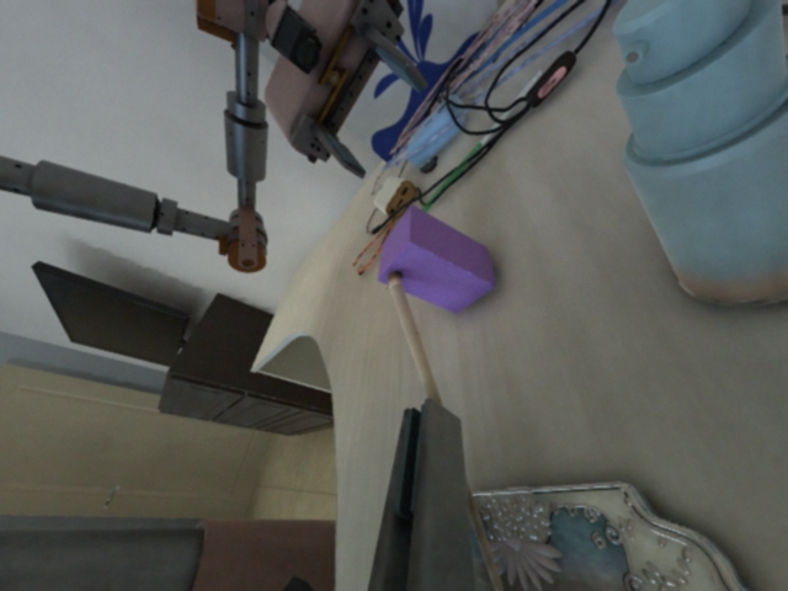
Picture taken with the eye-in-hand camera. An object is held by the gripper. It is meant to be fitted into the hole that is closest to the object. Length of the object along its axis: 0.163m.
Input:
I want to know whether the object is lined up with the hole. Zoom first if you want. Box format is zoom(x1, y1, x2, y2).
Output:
zoom(330, 220, 460, 350)
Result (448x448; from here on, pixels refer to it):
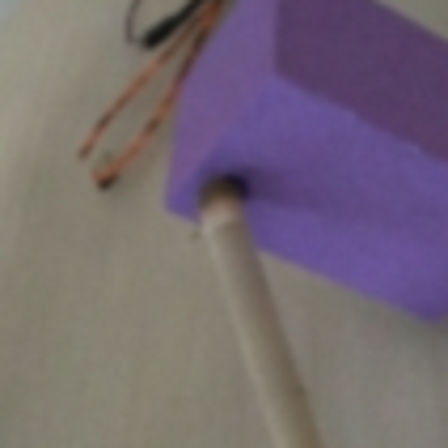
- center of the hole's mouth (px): (227, 191)
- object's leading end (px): (212, 184)
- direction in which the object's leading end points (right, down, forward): [-0.26, -0.81, 0.53]
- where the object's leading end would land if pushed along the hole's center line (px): (212, 180)
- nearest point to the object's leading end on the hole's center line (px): (227, 195)
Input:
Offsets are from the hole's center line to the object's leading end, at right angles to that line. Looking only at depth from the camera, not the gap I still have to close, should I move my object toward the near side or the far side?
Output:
Toward the far side.
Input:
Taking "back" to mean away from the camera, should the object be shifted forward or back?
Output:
back
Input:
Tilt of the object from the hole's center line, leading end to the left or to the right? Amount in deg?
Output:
19 degrees left
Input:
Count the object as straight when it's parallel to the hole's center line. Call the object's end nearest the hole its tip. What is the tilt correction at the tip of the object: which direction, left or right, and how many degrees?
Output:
Right, 19°
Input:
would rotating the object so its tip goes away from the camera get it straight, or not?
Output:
yes
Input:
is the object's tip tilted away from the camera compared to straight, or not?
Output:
no
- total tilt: 20 degrees
